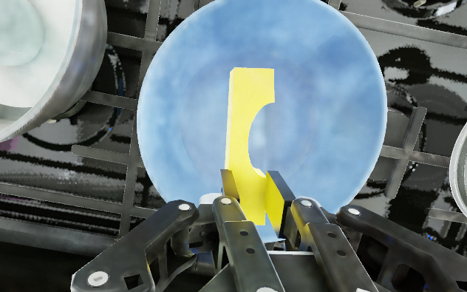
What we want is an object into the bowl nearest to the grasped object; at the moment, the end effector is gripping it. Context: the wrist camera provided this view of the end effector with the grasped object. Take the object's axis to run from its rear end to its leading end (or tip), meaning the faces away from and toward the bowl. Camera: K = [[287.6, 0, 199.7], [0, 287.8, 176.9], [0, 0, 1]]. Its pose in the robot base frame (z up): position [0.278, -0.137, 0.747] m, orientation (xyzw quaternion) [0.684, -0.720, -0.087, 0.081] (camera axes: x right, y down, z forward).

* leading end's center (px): (244, 145)
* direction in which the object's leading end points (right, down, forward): [0.00, -0.24, 0.97]
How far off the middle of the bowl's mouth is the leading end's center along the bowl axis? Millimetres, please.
Can't tell exactly when looking along the axis: about 0 to 15 mm. A side view would help.
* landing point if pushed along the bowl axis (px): (242, 143)
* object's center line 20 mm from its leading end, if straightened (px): (249, 150)
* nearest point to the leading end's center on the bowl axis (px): (264, 129)
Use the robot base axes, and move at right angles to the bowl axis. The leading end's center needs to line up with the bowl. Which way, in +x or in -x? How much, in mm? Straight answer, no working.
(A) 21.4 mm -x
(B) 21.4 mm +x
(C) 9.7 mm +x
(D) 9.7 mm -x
C
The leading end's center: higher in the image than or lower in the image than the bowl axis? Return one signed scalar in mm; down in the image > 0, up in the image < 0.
10.4
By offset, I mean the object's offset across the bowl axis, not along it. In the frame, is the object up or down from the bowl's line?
It's down from the line in the frame.
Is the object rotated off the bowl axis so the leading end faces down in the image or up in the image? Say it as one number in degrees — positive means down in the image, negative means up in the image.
-0.1
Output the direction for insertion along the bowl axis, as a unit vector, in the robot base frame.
[0.00, 0.00, -1.00]
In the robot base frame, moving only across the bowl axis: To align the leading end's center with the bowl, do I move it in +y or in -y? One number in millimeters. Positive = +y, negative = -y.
-13.0
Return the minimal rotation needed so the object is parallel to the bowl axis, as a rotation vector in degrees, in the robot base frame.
[0, 0, 0]
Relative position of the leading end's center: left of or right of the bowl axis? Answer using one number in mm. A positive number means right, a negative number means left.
-12.5
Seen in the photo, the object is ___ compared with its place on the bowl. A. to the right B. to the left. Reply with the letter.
B
